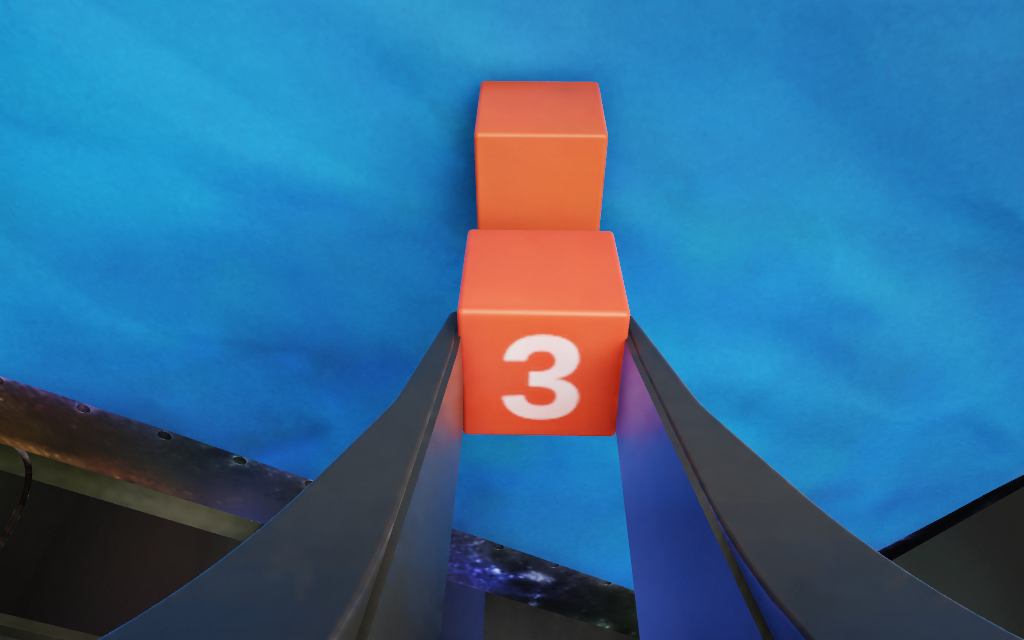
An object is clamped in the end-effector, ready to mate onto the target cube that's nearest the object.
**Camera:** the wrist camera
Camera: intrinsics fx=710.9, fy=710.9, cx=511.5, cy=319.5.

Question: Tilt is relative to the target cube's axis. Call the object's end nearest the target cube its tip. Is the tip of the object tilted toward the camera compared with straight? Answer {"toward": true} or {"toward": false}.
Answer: {"toward": false}
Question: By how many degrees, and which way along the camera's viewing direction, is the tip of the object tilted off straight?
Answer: 5° away from the camera
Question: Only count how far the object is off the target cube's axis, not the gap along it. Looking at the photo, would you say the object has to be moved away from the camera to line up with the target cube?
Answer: No
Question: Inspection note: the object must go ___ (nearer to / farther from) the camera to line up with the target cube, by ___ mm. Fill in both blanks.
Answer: Nearer to, 9.2 mm
